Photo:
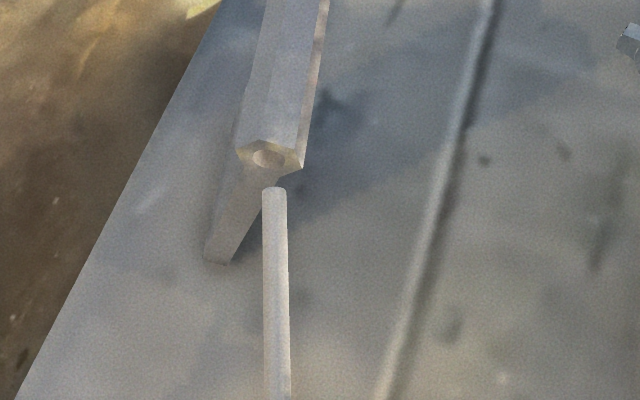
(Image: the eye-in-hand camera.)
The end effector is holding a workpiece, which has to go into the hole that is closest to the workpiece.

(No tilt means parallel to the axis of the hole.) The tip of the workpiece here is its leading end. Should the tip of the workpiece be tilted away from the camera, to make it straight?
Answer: Yes

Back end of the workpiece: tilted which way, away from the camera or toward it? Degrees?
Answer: Away from the camera, 8°

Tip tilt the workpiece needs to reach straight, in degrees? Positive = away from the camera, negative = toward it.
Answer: +8°

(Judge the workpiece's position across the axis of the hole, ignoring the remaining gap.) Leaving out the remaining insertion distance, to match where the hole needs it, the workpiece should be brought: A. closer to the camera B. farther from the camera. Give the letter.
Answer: B

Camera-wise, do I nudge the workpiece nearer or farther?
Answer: farther

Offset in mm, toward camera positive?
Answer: 2.5 mm

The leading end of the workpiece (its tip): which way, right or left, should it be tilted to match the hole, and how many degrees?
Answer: Right, 11°

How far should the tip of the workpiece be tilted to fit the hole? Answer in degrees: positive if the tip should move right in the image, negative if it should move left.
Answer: +11°

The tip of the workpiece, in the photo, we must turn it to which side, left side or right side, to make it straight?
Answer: right

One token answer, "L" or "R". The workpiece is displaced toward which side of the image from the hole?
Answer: R
